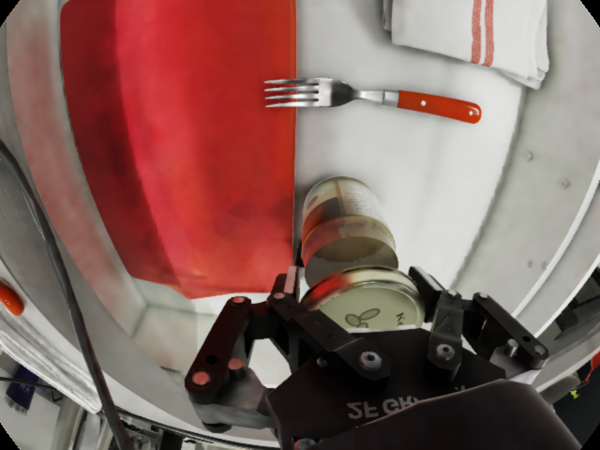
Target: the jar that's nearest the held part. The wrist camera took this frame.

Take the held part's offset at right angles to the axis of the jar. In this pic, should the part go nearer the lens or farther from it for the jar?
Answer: Farther
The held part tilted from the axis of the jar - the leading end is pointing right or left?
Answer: Left
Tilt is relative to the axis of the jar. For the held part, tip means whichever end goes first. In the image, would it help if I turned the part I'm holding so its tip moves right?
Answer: Yes
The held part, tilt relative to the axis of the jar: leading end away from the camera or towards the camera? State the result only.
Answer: Away
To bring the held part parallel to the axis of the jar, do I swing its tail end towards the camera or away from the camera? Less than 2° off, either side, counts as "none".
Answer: Away
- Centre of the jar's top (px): (352, 273)
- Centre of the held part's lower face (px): (360, 316)
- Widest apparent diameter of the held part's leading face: 127 px
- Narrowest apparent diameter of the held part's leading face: 85 px
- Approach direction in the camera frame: [0.03, -0.58, 0.81]
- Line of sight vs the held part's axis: 48°
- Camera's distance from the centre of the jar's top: 17.6 cm
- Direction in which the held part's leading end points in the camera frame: [0.03, -0.43, 0.90]
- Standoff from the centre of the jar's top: 39.0 mm
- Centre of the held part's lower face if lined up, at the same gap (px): (359, 320)
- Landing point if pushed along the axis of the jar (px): (352, 269)
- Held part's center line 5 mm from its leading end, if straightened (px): (361, 324)
